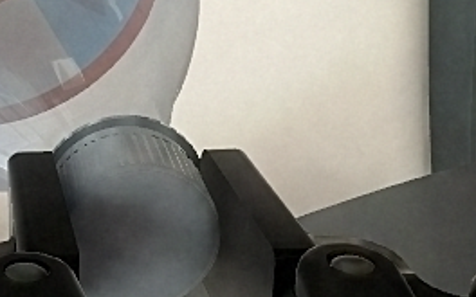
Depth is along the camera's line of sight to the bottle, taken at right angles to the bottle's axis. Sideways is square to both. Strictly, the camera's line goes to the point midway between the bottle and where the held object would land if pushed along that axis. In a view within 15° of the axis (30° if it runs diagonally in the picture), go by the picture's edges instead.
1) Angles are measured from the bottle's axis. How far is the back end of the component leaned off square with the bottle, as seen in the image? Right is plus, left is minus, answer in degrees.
-6°

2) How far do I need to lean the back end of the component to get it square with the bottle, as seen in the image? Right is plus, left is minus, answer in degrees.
6°

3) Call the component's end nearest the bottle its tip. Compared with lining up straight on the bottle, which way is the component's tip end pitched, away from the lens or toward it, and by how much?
Away from the lens, 22°

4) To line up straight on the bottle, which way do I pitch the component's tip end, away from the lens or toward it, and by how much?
Toward the lens, 22°
